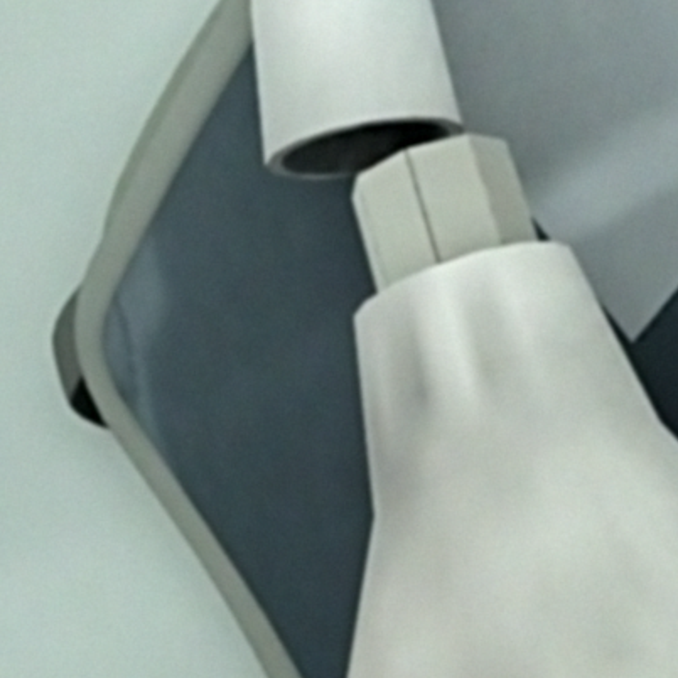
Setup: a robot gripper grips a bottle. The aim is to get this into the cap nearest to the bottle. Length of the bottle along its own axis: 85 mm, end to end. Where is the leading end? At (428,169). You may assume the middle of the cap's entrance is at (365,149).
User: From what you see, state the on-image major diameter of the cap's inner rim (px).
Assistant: 172
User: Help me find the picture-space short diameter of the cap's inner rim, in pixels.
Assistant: 43
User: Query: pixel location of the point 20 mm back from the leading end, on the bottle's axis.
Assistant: (512,448)
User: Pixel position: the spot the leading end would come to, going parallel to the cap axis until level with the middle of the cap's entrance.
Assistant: (417,110)
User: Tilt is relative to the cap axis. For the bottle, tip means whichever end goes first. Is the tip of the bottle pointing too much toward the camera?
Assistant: No
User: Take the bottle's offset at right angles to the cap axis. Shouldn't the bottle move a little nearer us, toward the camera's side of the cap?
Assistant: No
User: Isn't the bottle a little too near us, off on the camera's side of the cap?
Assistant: Yes
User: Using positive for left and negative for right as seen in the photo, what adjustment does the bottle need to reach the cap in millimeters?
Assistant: +4 mm
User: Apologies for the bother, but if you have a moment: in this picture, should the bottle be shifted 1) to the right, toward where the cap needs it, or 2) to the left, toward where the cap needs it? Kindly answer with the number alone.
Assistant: 2
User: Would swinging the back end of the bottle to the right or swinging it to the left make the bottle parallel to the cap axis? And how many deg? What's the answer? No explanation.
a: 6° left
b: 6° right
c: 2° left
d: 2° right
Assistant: a
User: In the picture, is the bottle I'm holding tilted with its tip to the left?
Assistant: Yes
